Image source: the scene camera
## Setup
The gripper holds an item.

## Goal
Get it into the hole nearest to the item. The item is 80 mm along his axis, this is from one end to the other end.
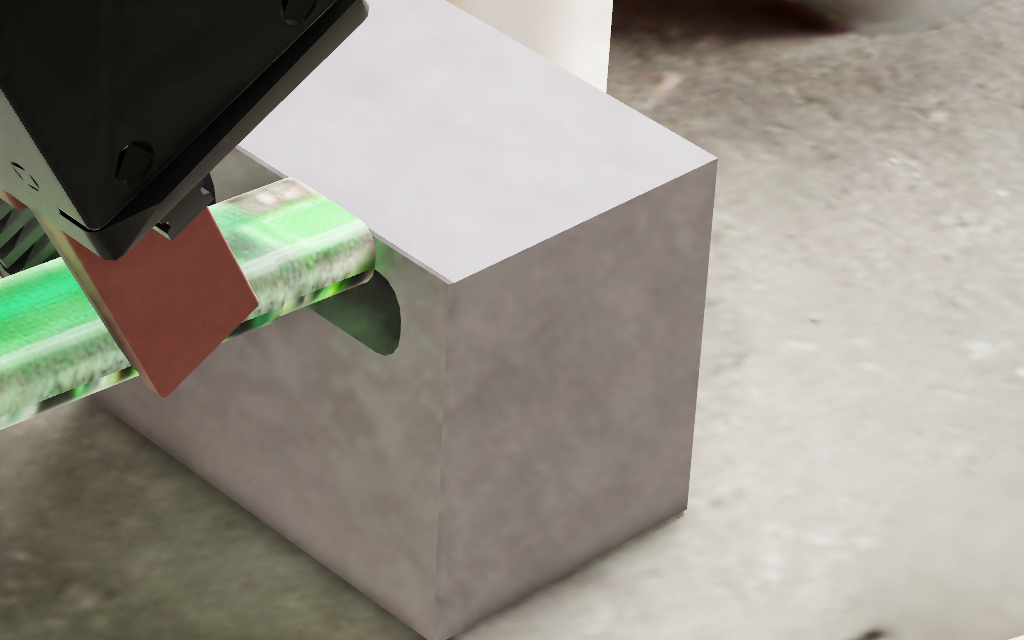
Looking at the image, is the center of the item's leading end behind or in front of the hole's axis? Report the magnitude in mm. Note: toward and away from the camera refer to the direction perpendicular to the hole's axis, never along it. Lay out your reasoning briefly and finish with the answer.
Leading end at [325, 229], hole at [341, 288]
Gap along the axis ≈ 1.5 mm
Pushed straight in, it lands at [333, 226]
Its miss has a component of 18.8 px toward the viewer
Scale that way ≈ 3.81 px/mm
Offset = 18.8 / 3.81 = 4.9 mm
=> in front, 4.9 mm

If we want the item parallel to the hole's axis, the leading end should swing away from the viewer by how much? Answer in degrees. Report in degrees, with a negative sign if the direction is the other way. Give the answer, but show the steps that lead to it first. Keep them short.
Leading end at [325, 229]
50 mm back along its center line: [52, 333]
If it were straight, that would be at [52, 353]
The difference has a component of 7.4 px toward the viewer
At about 3.61 px/mm, that's 7.4 / 3.61 = 2.0 mm
Its back end leans asin(2.0 / 50) = 2° that way, so its leading end points away from the viewer
=> -2

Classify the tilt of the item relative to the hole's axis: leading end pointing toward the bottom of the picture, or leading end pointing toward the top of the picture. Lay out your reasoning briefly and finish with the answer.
Leading end at [325, 229]
50 mm back along its center line: [52, 333]
If it were straight, that would be at [52, 353]
The difference has a component of 17.7 px toward the top of the picture
At about 7.23 px/mm, that's 17.7 / 7.23 = 2.4 mm
Its back end leans asin(2.4 / 50) = 3° that way, so its leading end points toward the bottom of the picture
=> down

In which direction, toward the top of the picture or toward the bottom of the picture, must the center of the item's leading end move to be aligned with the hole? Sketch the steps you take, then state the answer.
Leading end at [325, 229], hole at [341, 288]
Gap along the axis ≈ 1.5 mm
Pushed straight in, it lands at [333, 226]
Its miss has a component of 60.1 px toward the top of the picture
Scale that way ≈ 6.83 px/mm
Offset = 60.1 / 6.83 = 8.8 mm
=> down

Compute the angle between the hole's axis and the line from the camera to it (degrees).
56 degrees

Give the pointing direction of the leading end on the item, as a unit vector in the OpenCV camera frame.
[0.73, -0.30, 0.62]

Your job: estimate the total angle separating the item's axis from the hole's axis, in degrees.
4 degrees

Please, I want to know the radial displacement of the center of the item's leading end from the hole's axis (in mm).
10.1 mm
